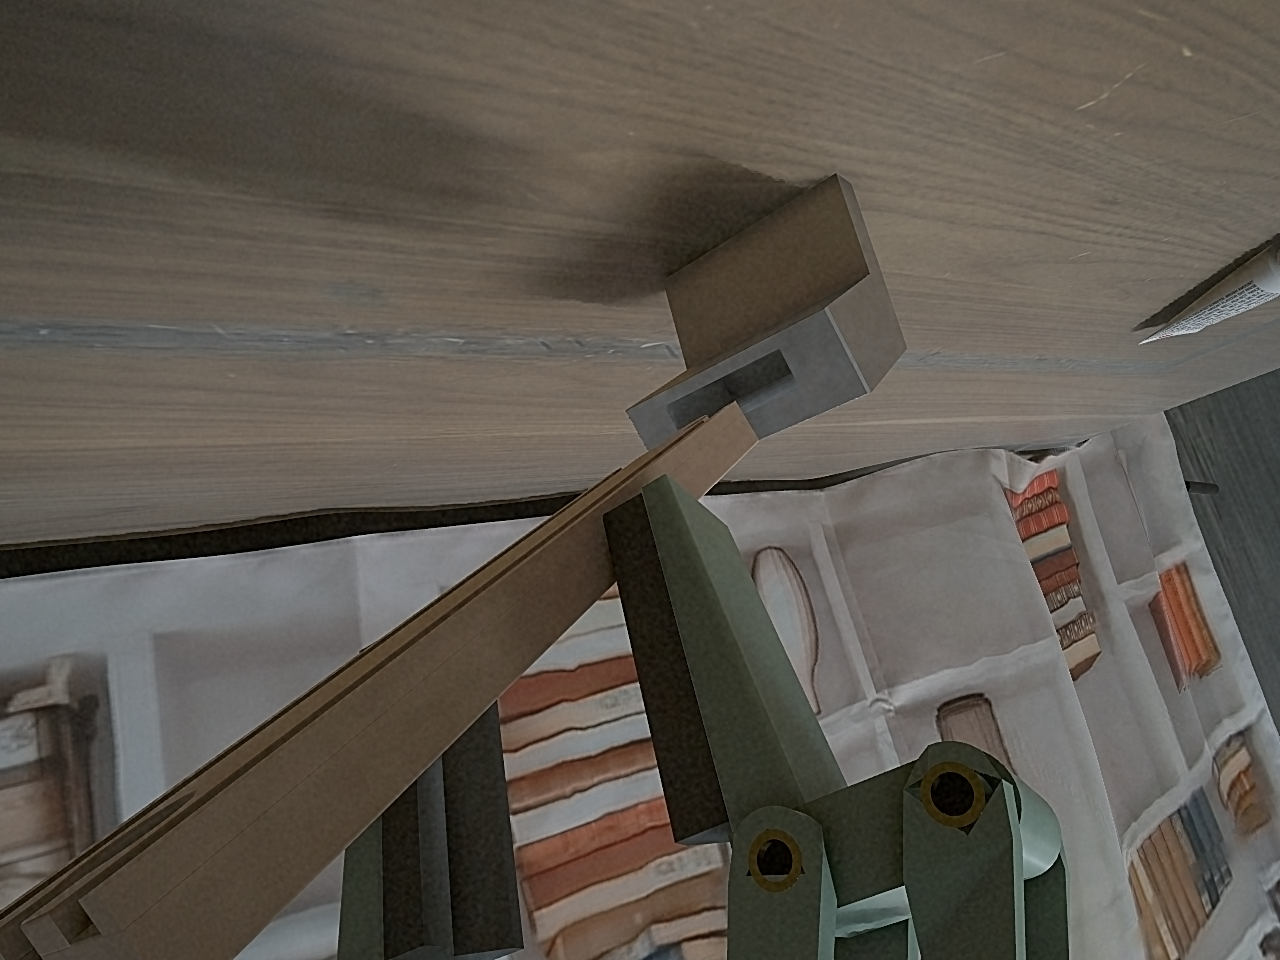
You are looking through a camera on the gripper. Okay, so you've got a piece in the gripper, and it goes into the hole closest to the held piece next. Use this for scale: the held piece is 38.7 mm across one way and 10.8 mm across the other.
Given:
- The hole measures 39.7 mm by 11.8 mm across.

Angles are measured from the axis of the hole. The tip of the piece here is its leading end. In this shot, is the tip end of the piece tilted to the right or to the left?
It's tilted to the left.
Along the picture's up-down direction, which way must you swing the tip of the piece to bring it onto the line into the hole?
Upward
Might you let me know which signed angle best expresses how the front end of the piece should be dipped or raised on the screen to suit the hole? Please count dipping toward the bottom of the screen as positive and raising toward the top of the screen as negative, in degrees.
-5°
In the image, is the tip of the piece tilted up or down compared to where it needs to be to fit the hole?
down
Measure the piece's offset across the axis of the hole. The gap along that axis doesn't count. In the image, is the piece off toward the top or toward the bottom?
Bottom
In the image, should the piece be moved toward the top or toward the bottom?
Top
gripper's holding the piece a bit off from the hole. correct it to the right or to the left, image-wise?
to the left
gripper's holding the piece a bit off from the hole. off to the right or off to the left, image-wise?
to the right
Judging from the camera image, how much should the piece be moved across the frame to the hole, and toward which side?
2.1 mm toward the left
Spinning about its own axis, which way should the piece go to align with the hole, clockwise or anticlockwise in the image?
It should go clockwise.
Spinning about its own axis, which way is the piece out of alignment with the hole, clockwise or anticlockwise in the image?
It's out anticlockwise.
